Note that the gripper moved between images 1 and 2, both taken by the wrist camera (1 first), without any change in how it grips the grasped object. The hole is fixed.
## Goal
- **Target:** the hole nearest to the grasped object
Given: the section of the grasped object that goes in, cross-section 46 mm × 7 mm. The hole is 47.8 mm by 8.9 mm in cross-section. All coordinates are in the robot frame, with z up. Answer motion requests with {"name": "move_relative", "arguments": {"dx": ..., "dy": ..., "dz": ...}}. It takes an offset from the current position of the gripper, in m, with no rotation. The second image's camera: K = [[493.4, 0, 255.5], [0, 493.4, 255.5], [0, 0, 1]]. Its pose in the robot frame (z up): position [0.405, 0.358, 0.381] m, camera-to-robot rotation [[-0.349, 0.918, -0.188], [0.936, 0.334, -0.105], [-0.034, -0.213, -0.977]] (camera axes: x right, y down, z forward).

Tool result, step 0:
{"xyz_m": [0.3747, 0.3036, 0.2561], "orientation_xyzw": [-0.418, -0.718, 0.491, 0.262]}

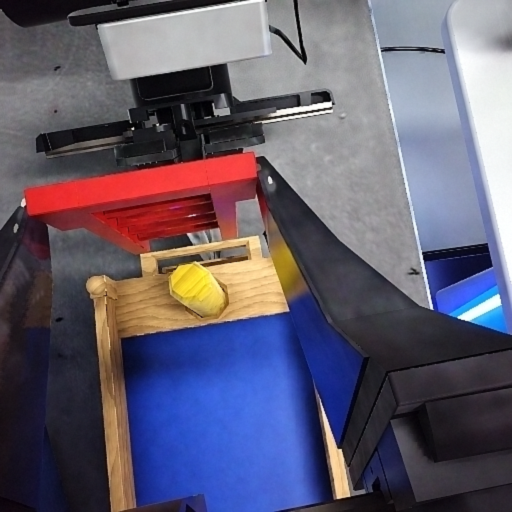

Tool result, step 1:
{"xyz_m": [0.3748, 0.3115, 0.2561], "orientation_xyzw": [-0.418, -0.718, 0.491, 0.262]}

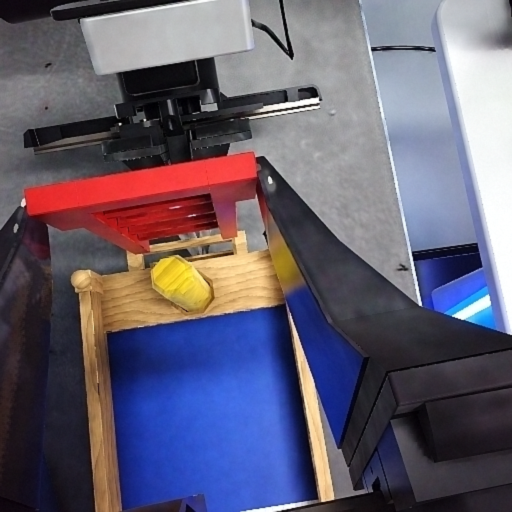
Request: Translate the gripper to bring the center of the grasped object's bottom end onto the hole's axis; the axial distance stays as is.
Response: {"name": "move_relative", "arguments": {"dx": 0.0010, "dy": -0.0051, "dz": 0.0000}}
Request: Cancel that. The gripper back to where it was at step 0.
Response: {"name": "move_relative", "arguments": {"dx": -0.0001, "dy": -0.0079, "dz": 0.0000}}
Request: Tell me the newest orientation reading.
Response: [-0.418, -0.718, 0.491, 0.262]
